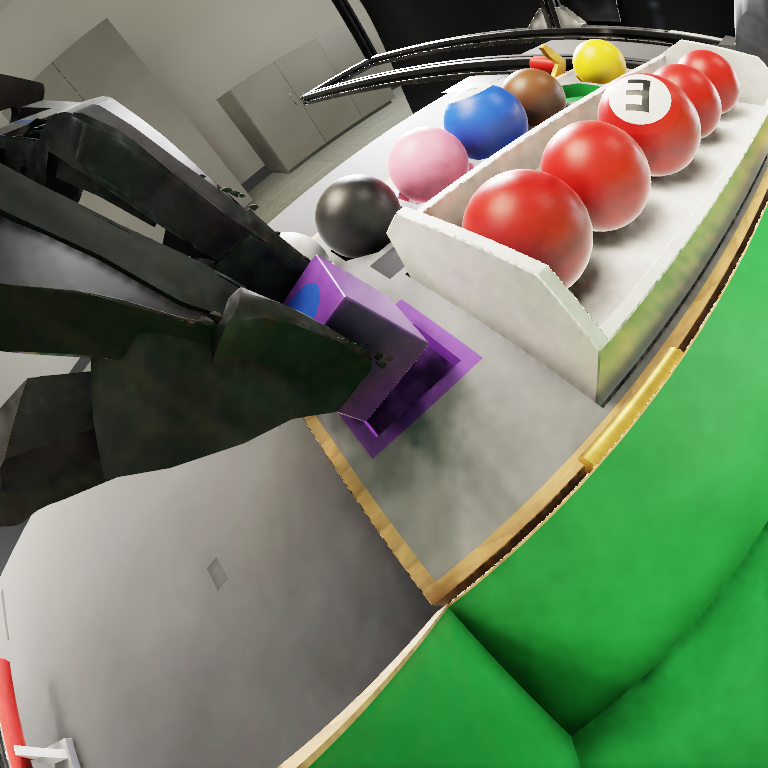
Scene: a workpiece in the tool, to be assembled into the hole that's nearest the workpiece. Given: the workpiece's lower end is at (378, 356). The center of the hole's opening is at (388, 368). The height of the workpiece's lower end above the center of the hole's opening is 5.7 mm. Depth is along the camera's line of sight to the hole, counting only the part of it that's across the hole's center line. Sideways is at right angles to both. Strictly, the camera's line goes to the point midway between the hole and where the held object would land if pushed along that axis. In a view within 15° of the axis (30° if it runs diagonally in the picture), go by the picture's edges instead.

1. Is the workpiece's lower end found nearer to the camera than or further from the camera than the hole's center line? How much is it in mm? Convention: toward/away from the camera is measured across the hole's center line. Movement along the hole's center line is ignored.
0.4 mm nearer

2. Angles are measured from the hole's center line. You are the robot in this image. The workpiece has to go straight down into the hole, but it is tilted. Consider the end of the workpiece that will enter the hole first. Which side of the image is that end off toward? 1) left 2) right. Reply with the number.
2

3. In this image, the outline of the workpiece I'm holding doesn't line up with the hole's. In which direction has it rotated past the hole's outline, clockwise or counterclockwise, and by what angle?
Clockwise, 7°.

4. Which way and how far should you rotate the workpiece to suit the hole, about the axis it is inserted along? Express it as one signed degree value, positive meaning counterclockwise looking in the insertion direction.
+7°

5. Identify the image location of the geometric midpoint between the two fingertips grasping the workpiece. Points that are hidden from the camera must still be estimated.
(348, 324)

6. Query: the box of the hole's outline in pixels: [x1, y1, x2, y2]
[327, 312, 461, 438]

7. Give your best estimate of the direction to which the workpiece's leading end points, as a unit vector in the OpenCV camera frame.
[0.71, 0.30, 0.63]

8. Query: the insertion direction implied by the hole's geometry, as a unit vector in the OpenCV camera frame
[0.42, 0.51, 0.75]

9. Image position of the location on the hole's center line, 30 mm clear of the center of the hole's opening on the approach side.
(321, 281)

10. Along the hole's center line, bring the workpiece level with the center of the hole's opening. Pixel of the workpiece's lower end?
(388, 369)
